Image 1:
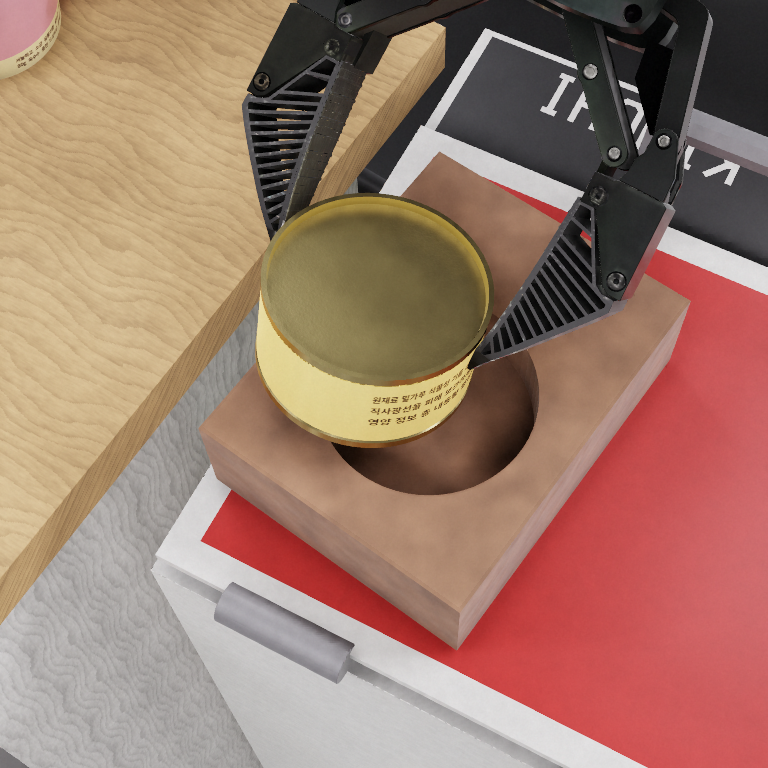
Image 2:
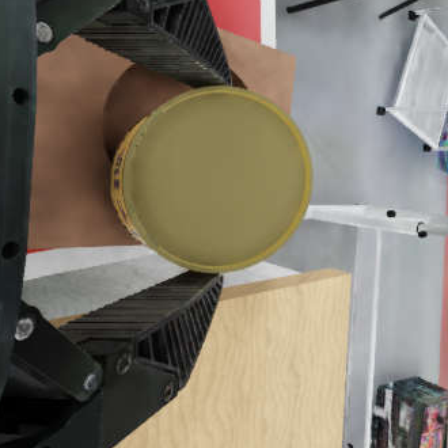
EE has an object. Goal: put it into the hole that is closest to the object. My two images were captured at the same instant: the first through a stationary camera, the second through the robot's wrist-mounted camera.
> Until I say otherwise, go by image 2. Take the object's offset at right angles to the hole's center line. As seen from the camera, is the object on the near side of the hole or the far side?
far

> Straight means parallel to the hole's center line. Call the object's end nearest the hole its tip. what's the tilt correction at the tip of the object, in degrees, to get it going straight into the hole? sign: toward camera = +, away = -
+10.9°

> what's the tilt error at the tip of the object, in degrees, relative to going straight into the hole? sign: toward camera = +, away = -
-10.9°

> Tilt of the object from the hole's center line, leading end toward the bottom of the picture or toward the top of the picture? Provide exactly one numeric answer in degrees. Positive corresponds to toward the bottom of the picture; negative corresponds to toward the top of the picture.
3.4

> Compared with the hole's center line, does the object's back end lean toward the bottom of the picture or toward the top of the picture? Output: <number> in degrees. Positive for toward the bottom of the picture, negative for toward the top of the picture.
-3.4

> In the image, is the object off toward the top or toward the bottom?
Bottom
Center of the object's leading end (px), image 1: (364, 353)
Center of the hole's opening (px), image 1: (428, 391)
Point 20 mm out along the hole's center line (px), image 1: (428, 365)
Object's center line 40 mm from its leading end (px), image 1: (378, 282)
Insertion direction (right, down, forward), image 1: [0.03, 0.43, 0.90]
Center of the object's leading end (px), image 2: (202, 178)
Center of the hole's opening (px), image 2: (192, 128)
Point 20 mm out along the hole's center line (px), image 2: (212, 127)
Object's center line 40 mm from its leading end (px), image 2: (231, 177)
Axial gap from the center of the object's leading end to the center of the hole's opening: 8.2 mm
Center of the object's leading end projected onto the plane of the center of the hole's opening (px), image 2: (194, 177)
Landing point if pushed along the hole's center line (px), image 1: (365, 364)

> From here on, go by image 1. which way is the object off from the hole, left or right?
left

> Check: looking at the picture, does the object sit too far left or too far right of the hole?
Too far left
